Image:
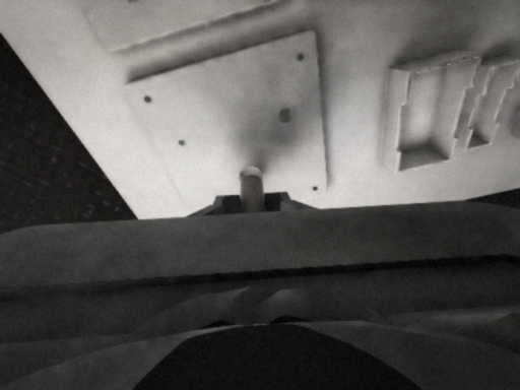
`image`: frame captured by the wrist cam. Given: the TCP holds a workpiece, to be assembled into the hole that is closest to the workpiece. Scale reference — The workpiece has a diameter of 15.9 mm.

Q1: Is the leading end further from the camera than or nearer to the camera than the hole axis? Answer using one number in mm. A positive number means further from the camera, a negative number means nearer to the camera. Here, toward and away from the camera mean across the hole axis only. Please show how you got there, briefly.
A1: Leading end at (251, 183), hole at (251, 177)
Gap along the axis ≈ 6.7 mm
Pushed straight in, it lands at (251, 178)
Its miss has a component of 1.8 px further from the camera
Scale that way ≈ 1.17 px/mm
Offset = 1.8 / 1.17 = 1.5 mm
Answer: +1.5
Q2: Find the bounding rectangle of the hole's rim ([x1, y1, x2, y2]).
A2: [239, 166, 262, 187]
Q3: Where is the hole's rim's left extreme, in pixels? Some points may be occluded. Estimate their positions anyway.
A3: (239, 178)
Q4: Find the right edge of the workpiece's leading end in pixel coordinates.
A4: (262, 182)
